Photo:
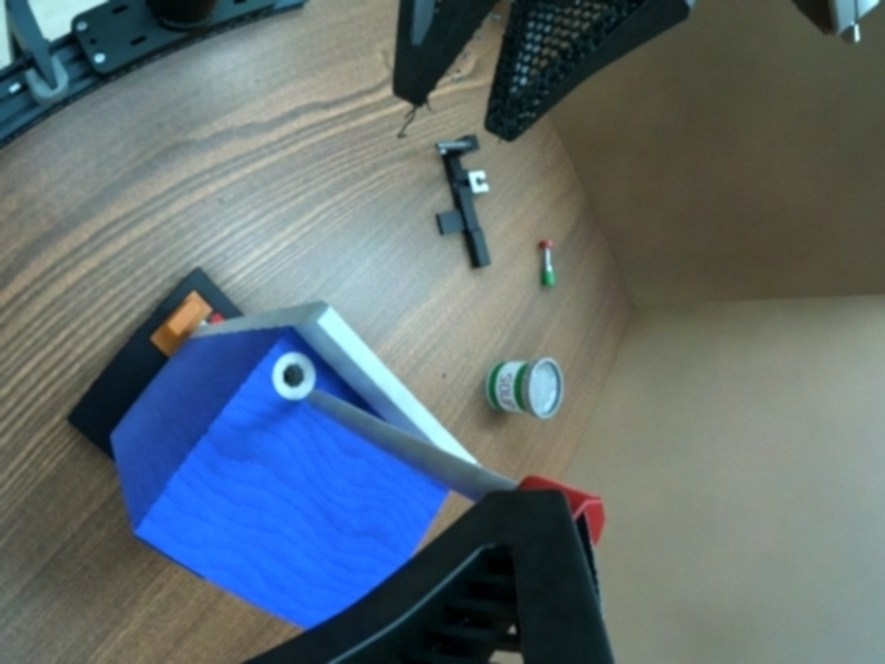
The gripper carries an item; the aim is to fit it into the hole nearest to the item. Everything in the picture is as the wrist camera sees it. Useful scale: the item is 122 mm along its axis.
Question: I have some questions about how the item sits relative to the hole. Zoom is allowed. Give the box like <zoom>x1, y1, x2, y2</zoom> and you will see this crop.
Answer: <zoom>230, 330, 370, 470</zoom>
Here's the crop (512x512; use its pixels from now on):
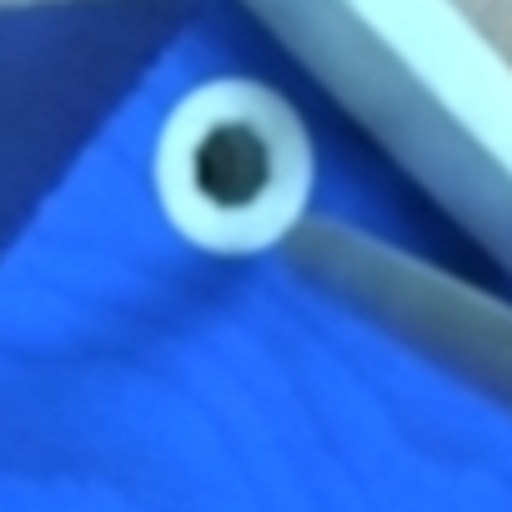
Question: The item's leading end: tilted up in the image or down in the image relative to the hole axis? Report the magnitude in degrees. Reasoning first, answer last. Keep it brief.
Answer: Leading end at (292,238)
30 mm back along its center line: (417,309)
If it were straight, that would be at (443,265)
The difference has a component of 47.1 px down in the image
At about 11.27 px/mm, that's 47.1 / 11.27 = 4.2 mm
Its tail end leans asin(4.2 / 30) = 8° that way, so its leading end points up in the image
Final answer: up, 8 deg
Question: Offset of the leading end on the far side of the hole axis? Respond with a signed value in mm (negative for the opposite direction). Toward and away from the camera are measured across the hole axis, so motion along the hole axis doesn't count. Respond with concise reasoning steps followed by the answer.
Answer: Leading end at (292,238), hole at (235,166)
Gap along the axis ≈ 4.9 mm
Pushed straight in, it lands at (272,234)
Its miss has a component of 45.4 px away from the camera
Scale that way ≈ 8.41 px/mm
Offset = 45.4 / 8.41 = 5.4 mm
Final answer: 5.4
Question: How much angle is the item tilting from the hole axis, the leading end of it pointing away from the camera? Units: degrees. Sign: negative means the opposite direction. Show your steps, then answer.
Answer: Leading end at (292,238)
30 mm back along its center line: (417,309)
If it were straight, that would be at (443,265)
The difference has a component of 17.6 px towards the camera
At about 9.49 px/mm, that's 17.6 / 9.49 = 1.9 mm
Its tail end leans asin(1.9 / 30) = 4° that way, so its leading end points away from the camera
Final answer: 4
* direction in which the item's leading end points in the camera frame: [-0.62, -0.09, 0.78]
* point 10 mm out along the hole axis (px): (276,171)
